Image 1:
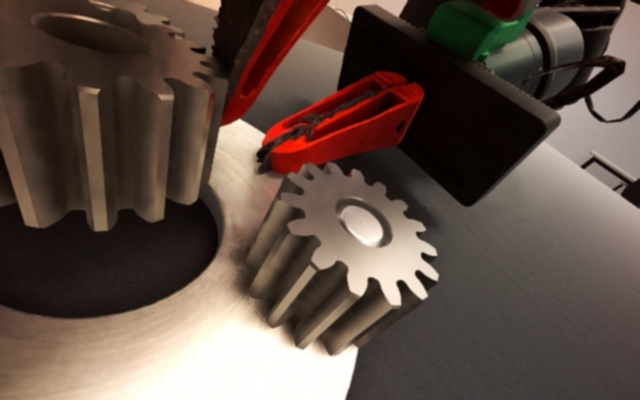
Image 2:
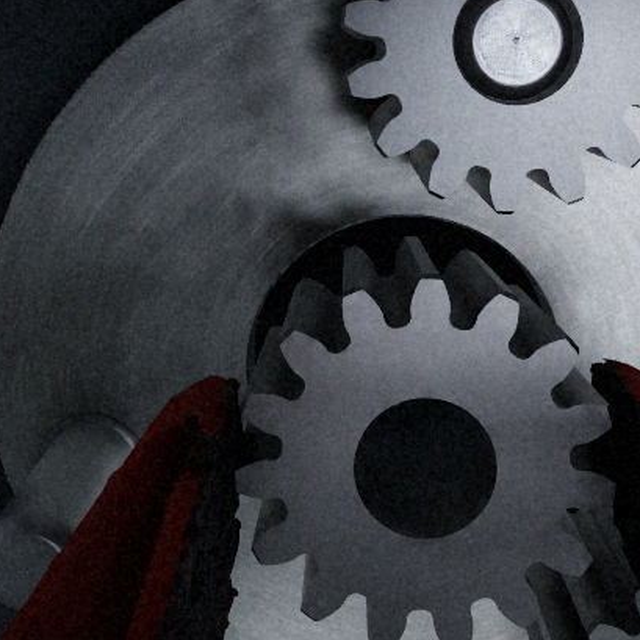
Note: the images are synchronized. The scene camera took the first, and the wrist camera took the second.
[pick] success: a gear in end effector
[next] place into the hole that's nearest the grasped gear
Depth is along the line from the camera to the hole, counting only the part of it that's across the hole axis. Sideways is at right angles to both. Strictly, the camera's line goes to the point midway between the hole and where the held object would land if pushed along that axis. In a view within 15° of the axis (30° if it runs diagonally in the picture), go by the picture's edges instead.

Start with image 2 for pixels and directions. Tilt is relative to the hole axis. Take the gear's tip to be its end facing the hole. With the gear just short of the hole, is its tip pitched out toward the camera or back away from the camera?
Back away from the camera

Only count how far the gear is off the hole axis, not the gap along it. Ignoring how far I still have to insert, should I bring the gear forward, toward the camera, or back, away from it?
I should bring it back.

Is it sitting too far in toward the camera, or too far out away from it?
Too far in toward the camera
